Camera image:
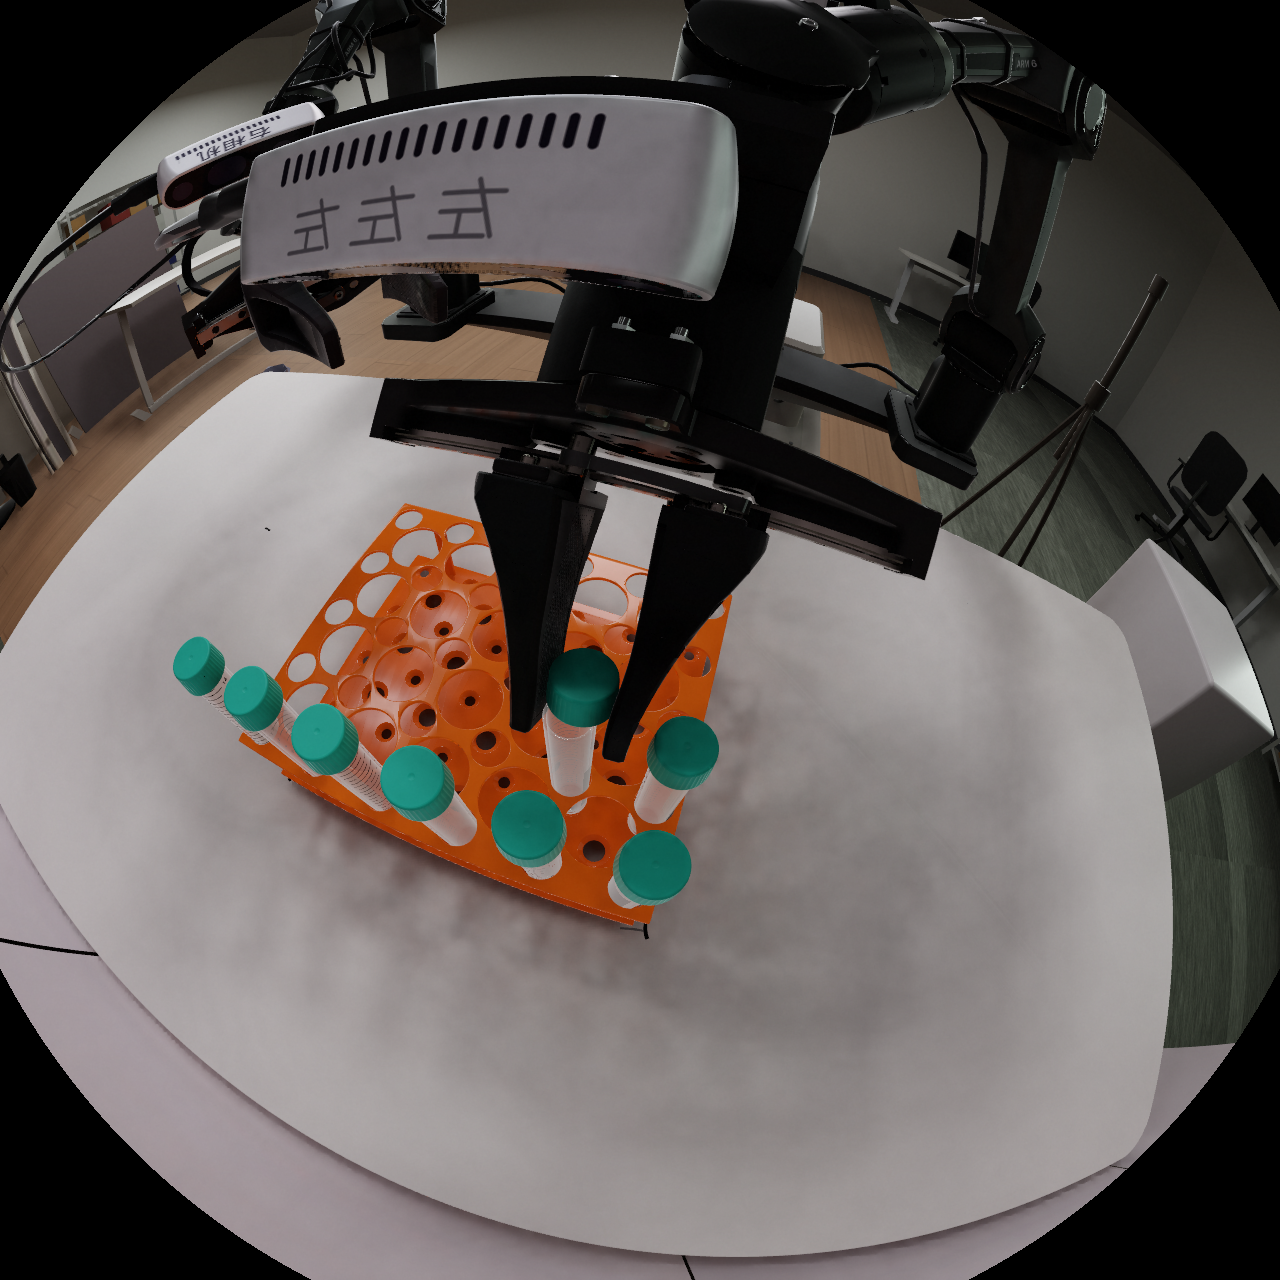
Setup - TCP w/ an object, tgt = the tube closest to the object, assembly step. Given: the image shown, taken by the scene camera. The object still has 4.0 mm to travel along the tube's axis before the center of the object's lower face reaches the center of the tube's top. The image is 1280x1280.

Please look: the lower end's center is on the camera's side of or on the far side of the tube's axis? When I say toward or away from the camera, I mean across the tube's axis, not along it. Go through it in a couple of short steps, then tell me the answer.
Lower end at (582,697), tube at (569,716)
Gap along the axis ≈ 4.0 mm
Pushed straight on, it lands at (581,703)
Its miss has a component of 13.4 px away from the camera
Scale that way ≈ 3.0 px/mm
Offset = 13.4 / 3.0 = 4.5 mm
Answer: Far side

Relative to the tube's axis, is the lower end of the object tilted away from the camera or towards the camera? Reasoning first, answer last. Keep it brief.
Lower end at (582,697)
10 mm back along its center line: (584,676)
If it were straight, that would be at (583,680)
The difference has a component of 4.0 px away from the camera
At about 3.13 px/mm, that's 4.0 / 3.13 = 1.3 mm
Its upper end leans asin(1.3 / 10) = 7° that way, so its lower end points towards the camera
Answer: Towards

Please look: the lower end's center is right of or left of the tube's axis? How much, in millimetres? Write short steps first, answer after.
Lower end at (582,697), tube at (569,716)
Gap along the axis ≈ 4.0 mm
Pushed straight on, it lands at (581,703)
Its miss has a component of 11.6 px right
Scale that way ≈ 3.33 px/mm
Offset = 11.6 / 3.33 = 3.5 mm
Answer: 3.5 mm right

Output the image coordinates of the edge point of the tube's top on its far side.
(570,691)

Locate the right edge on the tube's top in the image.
(597,717)

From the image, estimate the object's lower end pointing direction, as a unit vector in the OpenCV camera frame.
[-0.15, 0.65, 0.74]

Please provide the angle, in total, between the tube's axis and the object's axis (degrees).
7
